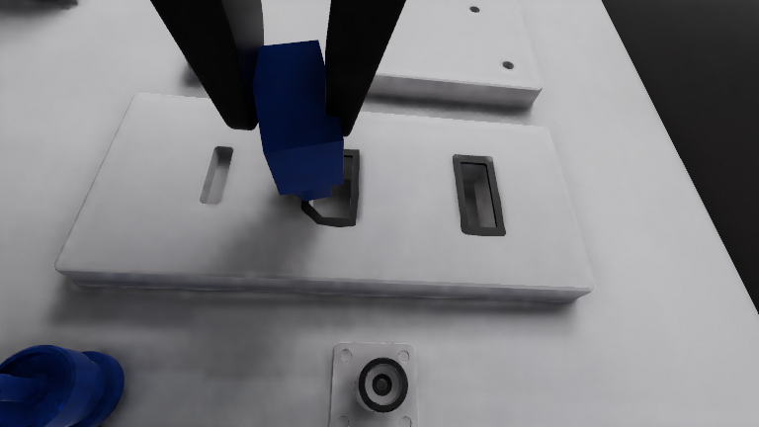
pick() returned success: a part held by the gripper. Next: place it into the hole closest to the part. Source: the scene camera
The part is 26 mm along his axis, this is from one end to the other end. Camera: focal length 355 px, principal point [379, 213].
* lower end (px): [306, 167]
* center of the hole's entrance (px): [331, 184]
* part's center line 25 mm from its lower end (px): [293, 95]
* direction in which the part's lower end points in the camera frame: [-0.10, 0.36, 0.93]
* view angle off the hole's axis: 33°
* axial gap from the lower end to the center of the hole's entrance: 5.9 mm
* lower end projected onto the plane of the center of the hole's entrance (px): [308, 181]
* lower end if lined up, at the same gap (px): [331, 170]
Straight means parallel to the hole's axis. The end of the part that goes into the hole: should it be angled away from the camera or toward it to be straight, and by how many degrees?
Toward the camera, 7°
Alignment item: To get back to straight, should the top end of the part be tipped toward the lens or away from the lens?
The top end should be tipped 7° away from the lens.
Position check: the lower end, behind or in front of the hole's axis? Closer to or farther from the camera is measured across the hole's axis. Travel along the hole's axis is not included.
behind
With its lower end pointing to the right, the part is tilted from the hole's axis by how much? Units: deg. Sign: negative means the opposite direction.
+1
